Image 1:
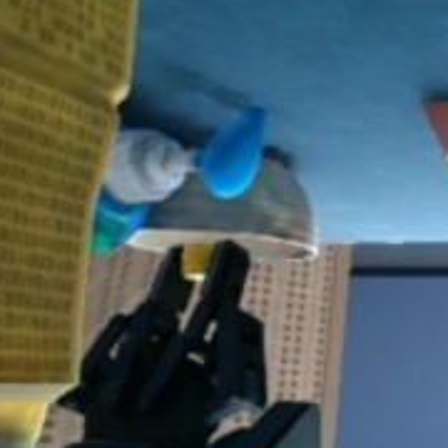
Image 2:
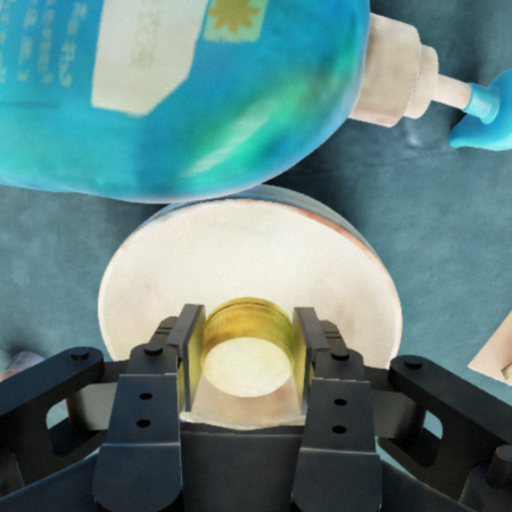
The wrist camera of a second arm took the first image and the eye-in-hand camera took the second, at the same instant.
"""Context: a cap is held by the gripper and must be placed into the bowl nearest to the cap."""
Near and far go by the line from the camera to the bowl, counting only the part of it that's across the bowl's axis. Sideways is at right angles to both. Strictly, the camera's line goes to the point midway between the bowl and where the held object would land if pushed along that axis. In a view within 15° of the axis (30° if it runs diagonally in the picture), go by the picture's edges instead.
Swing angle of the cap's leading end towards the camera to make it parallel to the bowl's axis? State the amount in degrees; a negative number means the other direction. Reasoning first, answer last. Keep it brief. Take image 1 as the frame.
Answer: If it were straight, the cap would be seen about 82° from end-on
It's seen about 79° from end-on
Its back end leans 82 - 79 = 3° nearer to the camera, so its leading end points further from the camera
Final answer: 3
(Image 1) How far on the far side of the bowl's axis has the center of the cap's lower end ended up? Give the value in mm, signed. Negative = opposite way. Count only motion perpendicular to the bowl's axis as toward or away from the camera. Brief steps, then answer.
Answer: Image 1: leading end at (212, 247), bowl at (220, 247)
Image 2: leading end at (248, 332), bowl at (245, 344)
Let g be the gap along the axis, d the offset away from image 1's camera, and s the offset to the right in image 1
s ≈ -4.7 mm
In image 1 it looks 0.6 mm out along the axis: 0.99 g + 0.14 d = 0.6
In image 2 it looks 0.3 mm across the axis (right is positive): -0.65 d + 0.76 s = 0.3
Solving: g = 1.4 mm, d = -6.0 mm
Final answer: -6.0
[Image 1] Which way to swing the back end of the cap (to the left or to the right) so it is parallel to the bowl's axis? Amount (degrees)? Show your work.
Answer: Leading end at (212, 247)
10 mm back along its center line: (211, 263)
If it were straight, that would be at (210, 263)
The difference has a component of 0.9 px to the right
At about 1.78 px/mm, that's 0.9 / 1.78 = 0.5 mm
Its back end leans asin(0.5 / 10) = 3° that way, so its leading end points to the left
Final answer: 3° left
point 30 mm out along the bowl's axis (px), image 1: (214, 295)
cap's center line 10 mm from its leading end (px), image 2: (248, 350)
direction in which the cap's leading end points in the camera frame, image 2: [0.01, -0.46, 0.89]
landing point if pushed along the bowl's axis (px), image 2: (248, 329)
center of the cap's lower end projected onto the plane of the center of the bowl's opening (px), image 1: (212, 245)
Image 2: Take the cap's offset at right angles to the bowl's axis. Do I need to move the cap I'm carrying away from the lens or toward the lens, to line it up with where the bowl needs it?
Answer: I need to move it away from the lens.
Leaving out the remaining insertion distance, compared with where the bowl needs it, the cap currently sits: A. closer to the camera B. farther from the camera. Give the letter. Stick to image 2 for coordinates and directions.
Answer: A
